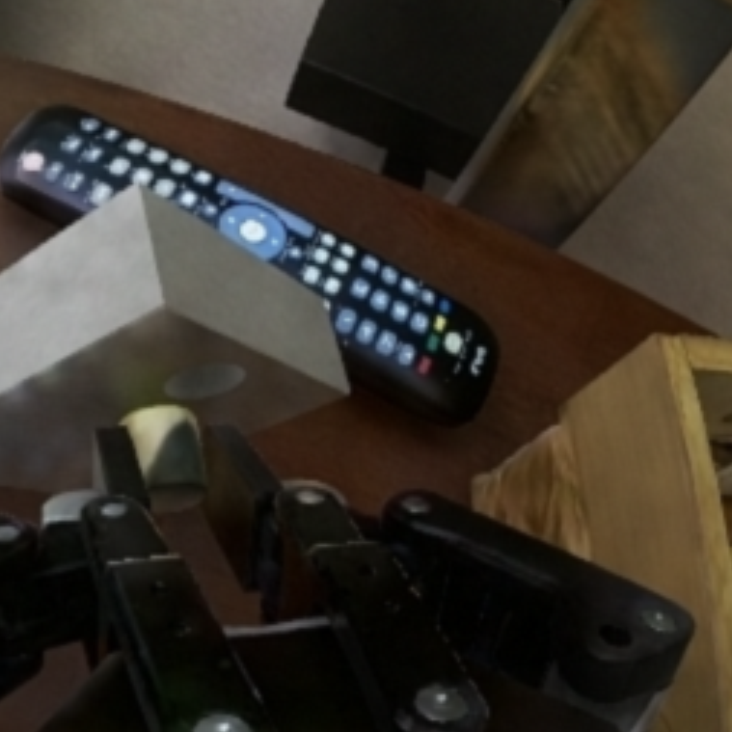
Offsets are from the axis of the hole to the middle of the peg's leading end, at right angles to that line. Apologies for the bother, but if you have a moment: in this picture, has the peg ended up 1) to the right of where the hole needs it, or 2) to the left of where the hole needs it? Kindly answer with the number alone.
2
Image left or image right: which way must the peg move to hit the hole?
Image right
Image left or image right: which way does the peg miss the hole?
Image left
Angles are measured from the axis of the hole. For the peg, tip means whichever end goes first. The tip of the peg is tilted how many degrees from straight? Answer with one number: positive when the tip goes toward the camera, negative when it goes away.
-6°
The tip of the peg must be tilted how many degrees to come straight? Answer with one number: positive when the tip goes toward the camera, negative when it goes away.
+6°
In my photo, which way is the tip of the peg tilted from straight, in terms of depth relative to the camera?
Away from the camera
